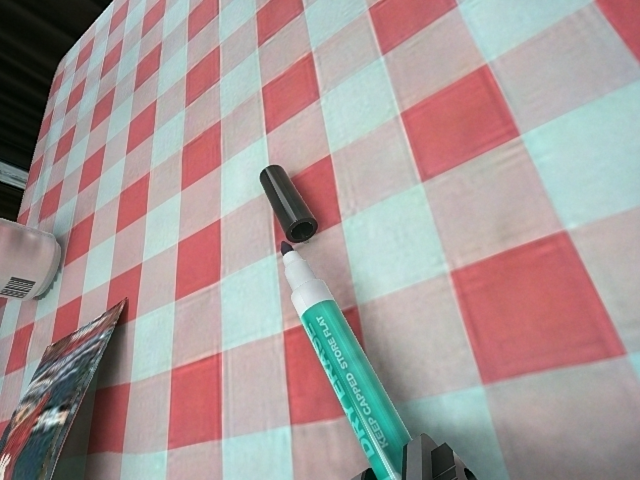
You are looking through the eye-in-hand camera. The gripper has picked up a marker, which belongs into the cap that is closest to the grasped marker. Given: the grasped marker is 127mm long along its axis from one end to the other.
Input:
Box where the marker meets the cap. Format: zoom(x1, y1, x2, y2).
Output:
zoom(170, 160, 330, 320)
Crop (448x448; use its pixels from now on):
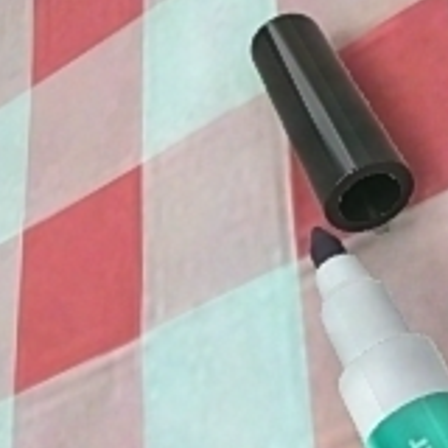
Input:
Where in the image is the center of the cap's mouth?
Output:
(370, 198)
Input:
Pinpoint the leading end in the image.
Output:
(315, 228)
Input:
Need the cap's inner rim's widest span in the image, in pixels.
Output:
65 px
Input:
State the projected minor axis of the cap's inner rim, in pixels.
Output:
42 px
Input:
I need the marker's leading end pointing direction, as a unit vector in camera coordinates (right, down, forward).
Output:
[-0.43, -0.72, 0.54]
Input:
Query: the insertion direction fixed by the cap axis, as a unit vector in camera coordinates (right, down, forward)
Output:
[-0.39, -0.69, 0.60]
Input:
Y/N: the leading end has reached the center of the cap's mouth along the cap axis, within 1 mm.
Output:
No
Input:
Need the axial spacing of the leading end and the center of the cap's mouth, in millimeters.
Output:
11.5 mm
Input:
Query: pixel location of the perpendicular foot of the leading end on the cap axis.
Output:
(396, 247)
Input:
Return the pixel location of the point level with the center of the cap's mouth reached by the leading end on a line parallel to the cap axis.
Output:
(290, 177)
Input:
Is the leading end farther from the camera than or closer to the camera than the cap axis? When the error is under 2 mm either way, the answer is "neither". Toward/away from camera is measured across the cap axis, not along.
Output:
Closer
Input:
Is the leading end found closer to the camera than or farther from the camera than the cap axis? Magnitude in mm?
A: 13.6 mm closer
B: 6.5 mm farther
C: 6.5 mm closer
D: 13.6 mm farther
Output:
A
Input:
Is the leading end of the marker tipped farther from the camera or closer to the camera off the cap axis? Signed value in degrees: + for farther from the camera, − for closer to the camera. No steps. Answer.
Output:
-4
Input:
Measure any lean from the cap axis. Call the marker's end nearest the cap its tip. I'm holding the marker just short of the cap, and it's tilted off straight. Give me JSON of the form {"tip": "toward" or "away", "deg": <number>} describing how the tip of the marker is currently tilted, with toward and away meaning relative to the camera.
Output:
{"tip": "toward", "deg": 4}
